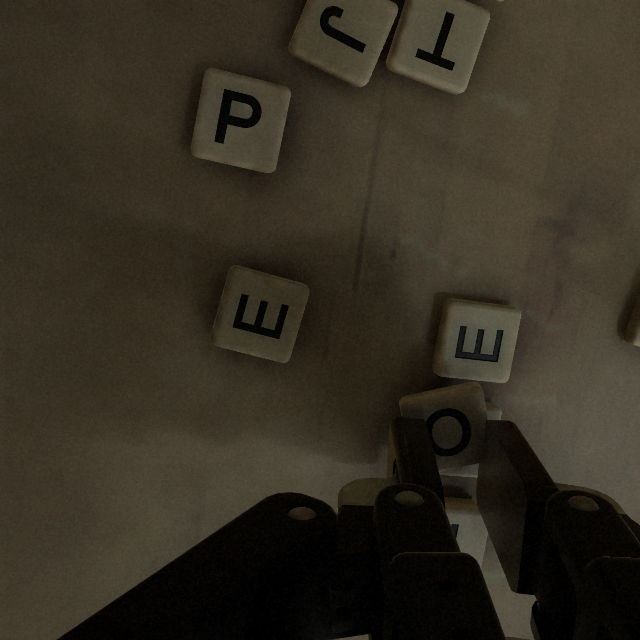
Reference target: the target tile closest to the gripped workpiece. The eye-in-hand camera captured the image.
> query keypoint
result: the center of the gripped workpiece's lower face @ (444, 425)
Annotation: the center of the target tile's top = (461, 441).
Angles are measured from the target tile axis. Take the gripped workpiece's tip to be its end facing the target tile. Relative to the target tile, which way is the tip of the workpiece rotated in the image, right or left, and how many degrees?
Right, 7.0 degrees
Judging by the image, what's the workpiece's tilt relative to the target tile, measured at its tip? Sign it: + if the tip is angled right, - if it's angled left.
7.0°
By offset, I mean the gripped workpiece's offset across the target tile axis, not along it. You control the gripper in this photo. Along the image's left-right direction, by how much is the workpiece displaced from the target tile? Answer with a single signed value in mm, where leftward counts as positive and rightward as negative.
+7 mm
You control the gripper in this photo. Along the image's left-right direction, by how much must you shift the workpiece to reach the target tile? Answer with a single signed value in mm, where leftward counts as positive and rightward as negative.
-7 mm
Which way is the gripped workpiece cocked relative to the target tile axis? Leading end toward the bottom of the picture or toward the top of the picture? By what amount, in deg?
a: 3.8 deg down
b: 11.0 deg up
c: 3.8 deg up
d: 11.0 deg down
c
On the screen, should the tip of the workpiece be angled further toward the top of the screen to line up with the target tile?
No
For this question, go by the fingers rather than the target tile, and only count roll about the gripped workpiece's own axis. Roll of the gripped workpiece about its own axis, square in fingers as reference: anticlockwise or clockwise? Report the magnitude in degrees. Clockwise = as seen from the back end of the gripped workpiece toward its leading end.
anticlockwise, 14.4 deg
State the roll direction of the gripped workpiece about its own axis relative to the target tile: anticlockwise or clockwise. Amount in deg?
anticlockwise, 20.7 deg
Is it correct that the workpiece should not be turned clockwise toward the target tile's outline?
No
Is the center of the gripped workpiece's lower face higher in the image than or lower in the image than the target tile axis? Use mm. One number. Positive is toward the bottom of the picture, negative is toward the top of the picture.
-7
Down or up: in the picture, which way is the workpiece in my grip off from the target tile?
up
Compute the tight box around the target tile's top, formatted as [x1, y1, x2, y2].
[418, 400, 504, 480]
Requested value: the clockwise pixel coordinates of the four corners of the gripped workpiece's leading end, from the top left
(397, 396), (478, 379), (490, 453), (412, 470)
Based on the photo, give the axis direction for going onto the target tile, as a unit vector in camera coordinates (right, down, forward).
[-0.16, -0.18, 0.97]
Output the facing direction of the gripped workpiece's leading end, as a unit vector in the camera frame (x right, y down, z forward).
[-0.04, -0.25, 0.97]
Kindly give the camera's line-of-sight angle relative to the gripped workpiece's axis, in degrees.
25.5 deg
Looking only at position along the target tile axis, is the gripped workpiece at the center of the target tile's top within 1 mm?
no
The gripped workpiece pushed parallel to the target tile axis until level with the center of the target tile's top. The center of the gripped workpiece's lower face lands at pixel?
(435, 416)
